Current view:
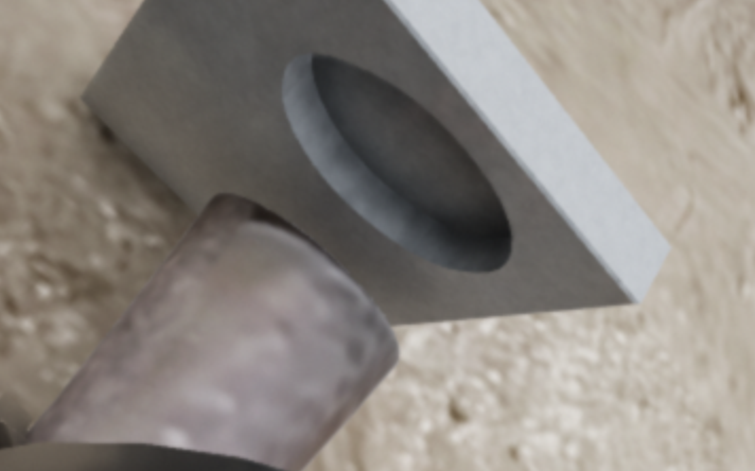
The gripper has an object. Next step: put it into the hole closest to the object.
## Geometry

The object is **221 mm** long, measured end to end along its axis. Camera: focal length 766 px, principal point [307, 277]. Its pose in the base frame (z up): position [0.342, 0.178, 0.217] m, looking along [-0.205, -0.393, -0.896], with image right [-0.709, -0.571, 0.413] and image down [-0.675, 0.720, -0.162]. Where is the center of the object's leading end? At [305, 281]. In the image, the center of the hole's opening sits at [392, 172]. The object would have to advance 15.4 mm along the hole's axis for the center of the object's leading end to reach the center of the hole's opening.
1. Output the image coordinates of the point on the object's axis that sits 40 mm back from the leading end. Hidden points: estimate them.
[193, 418]

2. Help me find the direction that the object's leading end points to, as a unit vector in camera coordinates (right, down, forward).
[0.58, -0.72, 0.38]

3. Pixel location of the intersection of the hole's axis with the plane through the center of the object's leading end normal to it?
[348, 226]

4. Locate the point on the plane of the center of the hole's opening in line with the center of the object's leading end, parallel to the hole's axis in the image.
[342, 234]

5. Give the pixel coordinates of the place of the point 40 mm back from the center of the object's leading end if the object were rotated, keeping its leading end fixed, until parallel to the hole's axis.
[195, 419]

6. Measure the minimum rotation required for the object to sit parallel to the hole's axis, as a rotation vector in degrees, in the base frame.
[1, 0, 0]

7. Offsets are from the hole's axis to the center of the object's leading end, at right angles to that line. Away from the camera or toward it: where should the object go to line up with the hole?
Toward it

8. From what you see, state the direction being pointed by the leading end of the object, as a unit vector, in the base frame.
[-0.01, -1.00, 0.01]

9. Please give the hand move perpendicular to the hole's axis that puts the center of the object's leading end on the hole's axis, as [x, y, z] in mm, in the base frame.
[7.4, 0.0, 32.9]

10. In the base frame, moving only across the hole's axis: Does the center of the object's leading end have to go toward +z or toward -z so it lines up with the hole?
+z
